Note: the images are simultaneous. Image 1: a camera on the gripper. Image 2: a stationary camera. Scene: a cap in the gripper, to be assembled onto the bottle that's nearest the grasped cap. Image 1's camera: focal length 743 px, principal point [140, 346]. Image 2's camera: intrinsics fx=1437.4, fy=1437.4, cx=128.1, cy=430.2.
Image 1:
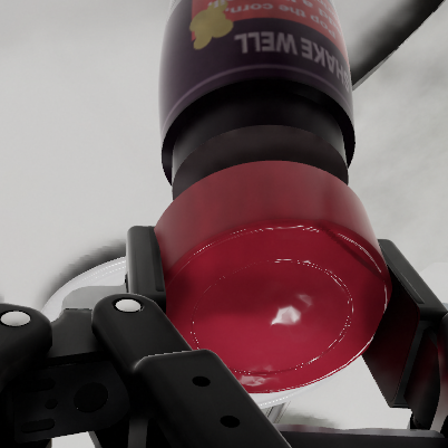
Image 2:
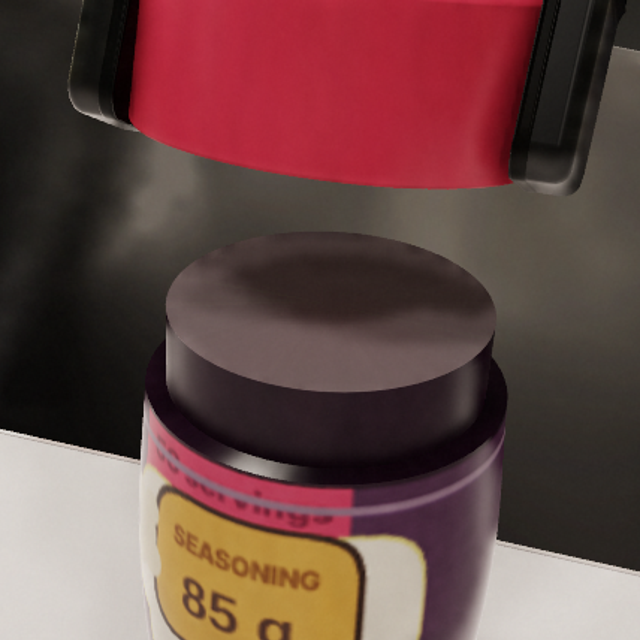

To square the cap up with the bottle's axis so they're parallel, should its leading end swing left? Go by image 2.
No
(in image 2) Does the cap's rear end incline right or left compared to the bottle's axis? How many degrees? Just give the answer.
Right, 5°
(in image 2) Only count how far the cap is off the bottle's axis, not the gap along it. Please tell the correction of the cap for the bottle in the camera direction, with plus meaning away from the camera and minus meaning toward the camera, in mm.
-2.9 mm
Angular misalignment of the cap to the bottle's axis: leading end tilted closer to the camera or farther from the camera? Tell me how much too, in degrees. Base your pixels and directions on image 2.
Closer, 12°
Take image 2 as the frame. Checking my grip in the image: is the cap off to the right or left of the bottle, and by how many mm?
Left, 1.2 mm
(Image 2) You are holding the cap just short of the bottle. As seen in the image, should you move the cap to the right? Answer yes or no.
Yes
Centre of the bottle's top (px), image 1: [258, 191]
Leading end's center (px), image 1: [257, 255]
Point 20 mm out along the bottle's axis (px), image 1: [263, 258]
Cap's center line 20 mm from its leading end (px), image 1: [270, 318]
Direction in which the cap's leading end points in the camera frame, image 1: [-0.02, -0.73, 0.68]
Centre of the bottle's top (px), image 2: [329, 303]
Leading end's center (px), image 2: [330, 139]
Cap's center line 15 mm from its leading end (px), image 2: [349, 12]
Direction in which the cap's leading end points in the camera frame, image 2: [-0.10, 0.92, 0.38]
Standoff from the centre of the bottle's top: 21.2 mm
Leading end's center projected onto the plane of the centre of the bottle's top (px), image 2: [320, 292]
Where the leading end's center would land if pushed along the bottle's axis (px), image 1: [253, 183]
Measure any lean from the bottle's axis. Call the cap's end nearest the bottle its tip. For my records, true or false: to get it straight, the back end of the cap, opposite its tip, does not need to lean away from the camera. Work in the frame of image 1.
False
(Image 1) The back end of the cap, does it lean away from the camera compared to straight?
No
